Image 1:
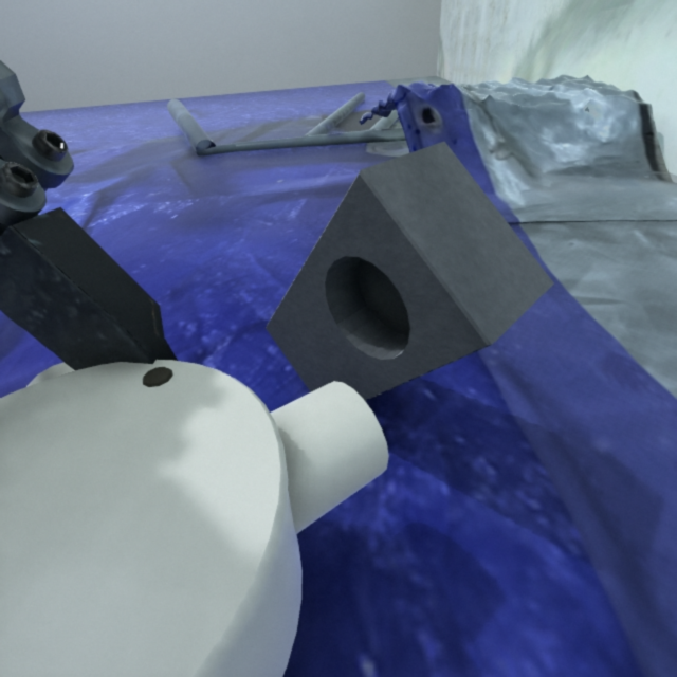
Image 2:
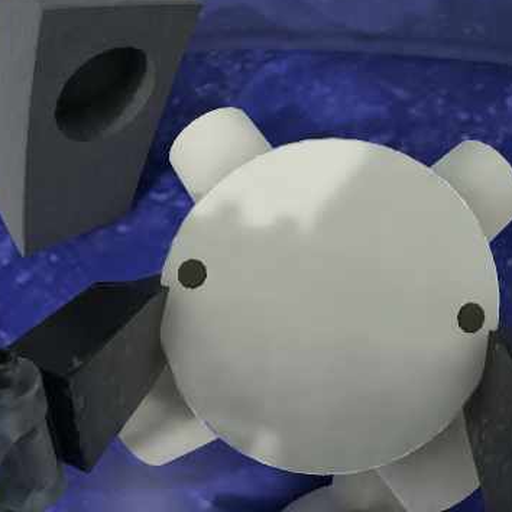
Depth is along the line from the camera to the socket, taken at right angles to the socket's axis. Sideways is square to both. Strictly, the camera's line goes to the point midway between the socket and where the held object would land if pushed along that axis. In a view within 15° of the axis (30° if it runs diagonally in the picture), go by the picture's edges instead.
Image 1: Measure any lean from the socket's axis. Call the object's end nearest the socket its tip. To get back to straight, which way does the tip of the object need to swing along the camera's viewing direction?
Away from the camera

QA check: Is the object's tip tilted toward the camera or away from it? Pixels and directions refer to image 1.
The tip is tilted 3° toward the camera.

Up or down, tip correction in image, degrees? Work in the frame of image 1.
Up 9°

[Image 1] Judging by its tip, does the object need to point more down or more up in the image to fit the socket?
up

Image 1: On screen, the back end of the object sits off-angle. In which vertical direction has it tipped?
Up

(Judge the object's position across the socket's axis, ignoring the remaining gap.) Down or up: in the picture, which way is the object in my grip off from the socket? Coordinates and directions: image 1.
down
